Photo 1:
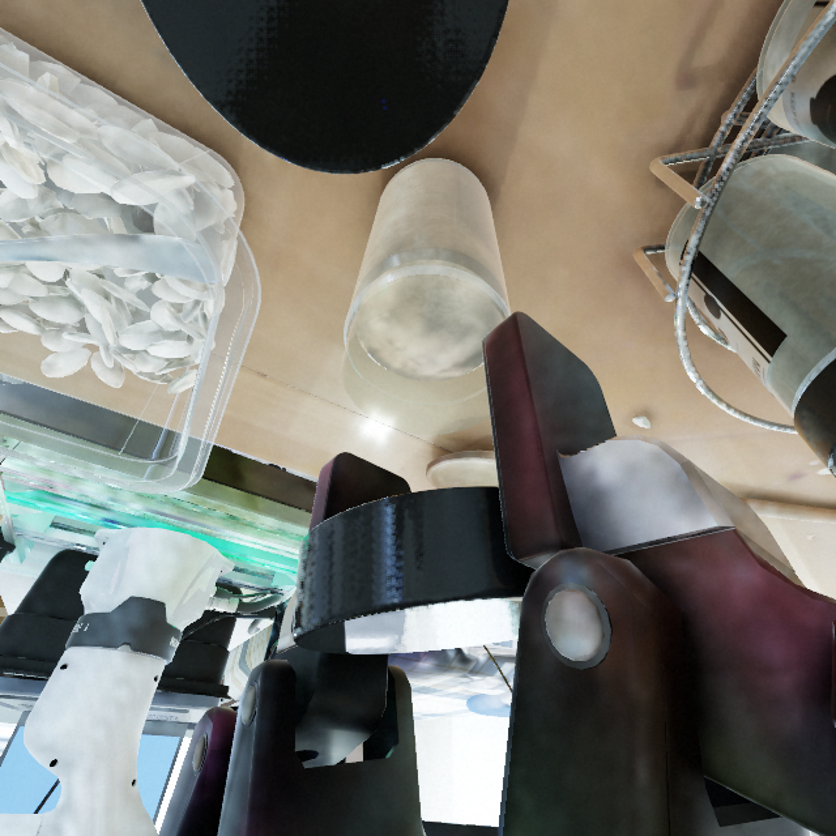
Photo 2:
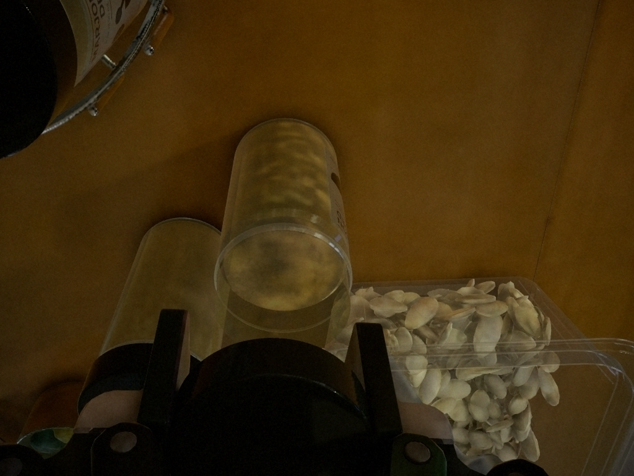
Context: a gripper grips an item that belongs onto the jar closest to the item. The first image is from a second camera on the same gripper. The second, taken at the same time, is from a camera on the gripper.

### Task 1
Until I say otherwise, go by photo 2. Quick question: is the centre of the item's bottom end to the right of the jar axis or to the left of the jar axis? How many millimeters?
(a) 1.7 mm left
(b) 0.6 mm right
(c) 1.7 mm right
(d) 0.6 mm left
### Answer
a
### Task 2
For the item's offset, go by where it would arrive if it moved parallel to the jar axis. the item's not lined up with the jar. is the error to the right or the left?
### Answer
to the left
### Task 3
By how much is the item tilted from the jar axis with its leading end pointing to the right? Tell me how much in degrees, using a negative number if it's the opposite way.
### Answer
-0.7
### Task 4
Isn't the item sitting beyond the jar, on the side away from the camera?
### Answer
No
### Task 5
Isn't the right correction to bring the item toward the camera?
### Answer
No
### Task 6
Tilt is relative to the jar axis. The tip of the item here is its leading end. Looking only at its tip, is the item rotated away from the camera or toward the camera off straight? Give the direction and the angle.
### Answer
Away from the camera, 9.9°
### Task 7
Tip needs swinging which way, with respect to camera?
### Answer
Toward the camera.
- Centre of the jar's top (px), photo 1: (426,381)
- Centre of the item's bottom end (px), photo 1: (440,546)
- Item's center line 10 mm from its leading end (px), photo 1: (449,613)
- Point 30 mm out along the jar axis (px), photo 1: (422,495)
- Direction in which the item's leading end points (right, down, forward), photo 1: [-0.09, -0.81, 0.58]
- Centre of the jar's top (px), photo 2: (283,309)
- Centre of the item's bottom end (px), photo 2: (272,416)
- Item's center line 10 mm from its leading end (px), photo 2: (271,449)
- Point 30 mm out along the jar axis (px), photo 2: (280,392)
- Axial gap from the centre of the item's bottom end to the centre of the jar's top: 39.4 mm
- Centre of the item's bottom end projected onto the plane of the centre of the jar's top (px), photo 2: (277,302)
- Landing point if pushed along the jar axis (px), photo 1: (441,382)
